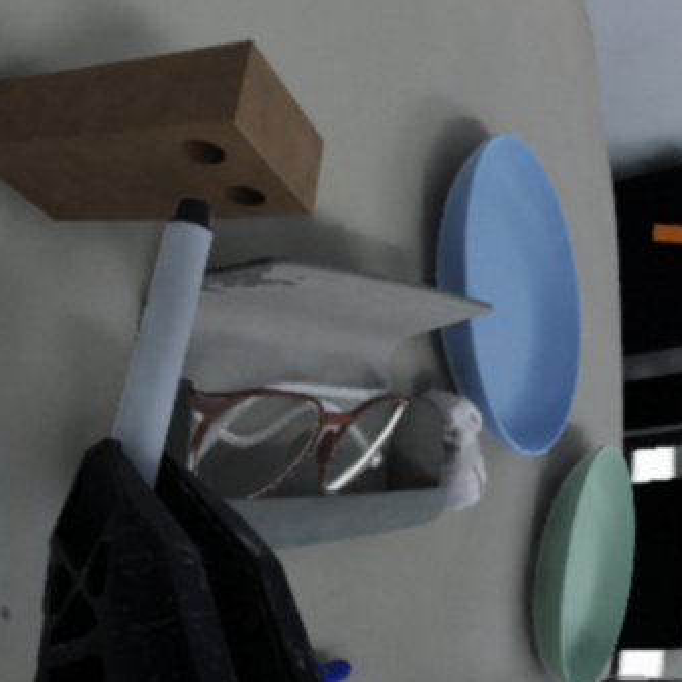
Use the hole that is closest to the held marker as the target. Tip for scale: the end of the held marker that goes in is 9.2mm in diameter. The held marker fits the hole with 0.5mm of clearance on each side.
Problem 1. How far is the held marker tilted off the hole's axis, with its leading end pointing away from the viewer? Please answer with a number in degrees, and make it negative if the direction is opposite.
-1
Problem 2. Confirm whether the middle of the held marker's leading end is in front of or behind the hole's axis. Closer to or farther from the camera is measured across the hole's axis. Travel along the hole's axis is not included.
In front
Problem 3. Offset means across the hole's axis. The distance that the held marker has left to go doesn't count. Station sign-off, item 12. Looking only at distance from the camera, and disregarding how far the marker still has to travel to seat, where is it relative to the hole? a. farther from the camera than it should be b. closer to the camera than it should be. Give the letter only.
b
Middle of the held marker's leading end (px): (195, 204)
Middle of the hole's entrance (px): (201, 152)
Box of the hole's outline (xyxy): [178, 139, 225, 164]
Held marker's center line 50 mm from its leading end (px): (136, 448)
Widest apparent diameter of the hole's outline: 48 px
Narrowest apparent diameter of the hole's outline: 22 px
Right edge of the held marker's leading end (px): (213, 208)
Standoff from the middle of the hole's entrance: 13.0 mm
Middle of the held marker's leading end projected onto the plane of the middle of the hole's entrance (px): (209, 149)
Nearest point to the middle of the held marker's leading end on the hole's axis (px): (188, 206)
